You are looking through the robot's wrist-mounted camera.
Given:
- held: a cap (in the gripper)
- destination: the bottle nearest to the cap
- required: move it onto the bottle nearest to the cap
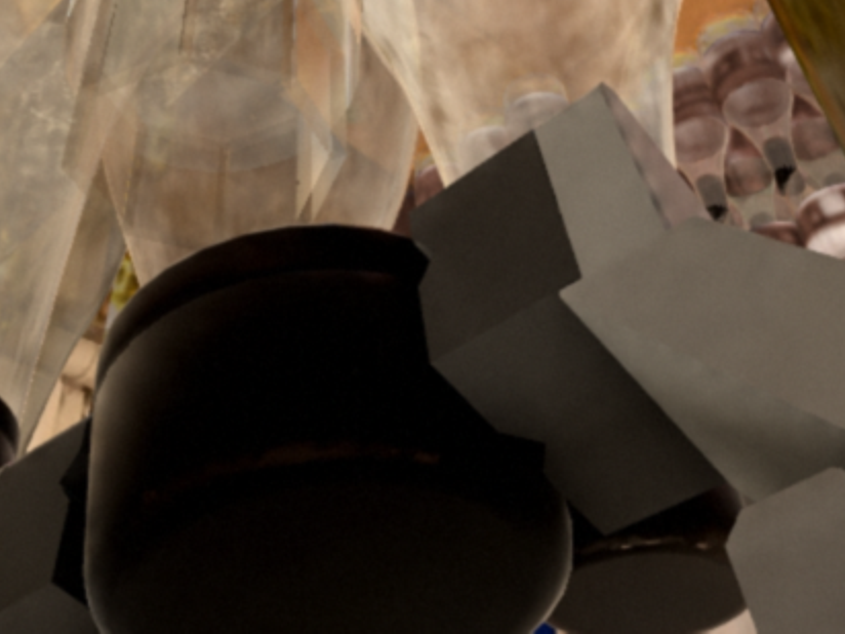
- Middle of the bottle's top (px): (201, 161)
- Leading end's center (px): (305, 374)
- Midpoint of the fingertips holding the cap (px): (315, 350)
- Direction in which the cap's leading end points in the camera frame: [-0.06, -0.62, 0.78]
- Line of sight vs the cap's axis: 50°
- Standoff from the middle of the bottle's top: 21.0 mm
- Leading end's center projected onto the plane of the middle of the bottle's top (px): (305, 169)
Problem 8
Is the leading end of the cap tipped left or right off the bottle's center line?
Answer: Left
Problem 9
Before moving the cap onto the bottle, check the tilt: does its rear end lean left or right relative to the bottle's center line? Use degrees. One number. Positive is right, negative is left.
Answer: 5
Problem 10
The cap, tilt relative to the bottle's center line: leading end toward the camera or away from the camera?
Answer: Away
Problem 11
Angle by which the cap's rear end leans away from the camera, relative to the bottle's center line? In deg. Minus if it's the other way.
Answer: -5
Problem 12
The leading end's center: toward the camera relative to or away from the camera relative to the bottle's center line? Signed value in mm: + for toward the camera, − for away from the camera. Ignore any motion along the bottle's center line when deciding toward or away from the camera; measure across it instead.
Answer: -0.4
